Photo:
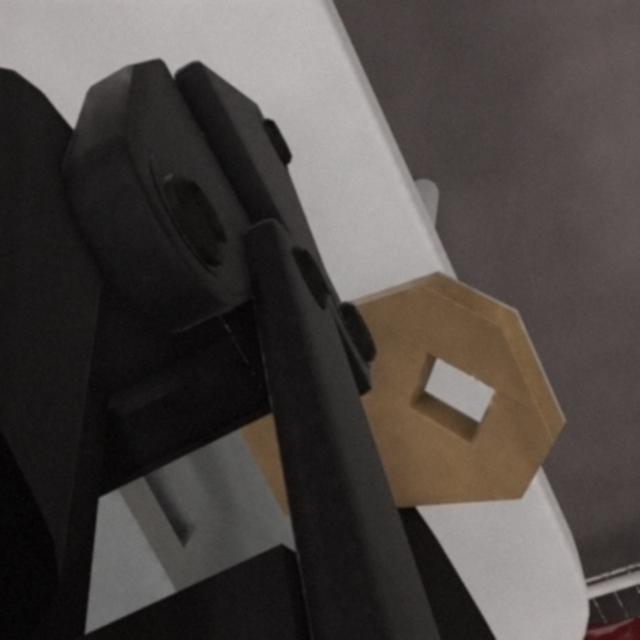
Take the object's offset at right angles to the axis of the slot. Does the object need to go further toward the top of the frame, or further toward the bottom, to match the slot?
Further toward the top
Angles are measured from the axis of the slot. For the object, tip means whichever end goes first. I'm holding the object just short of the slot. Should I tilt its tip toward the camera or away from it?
Toward the camera.
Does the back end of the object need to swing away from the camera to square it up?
Yes
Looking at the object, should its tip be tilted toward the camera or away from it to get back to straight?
toward
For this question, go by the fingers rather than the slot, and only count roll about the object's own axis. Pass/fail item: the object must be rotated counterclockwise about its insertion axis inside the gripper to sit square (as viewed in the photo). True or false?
True
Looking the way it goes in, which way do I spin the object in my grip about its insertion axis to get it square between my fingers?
Counterclockwise
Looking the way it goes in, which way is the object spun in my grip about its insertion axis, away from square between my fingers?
Clockwise
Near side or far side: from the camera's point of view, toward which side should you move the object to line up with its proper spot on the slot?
Near side
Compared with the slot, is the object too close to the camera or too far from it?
Too far
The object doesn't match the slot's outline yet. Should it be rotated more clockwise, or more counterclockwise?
It should be rotated more counterclockwise.
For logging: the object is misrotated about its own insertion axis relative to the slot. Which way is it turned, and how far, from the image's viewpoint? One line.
clockwise 2 degrees
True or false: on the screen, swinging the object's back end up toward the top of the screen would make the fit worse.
False
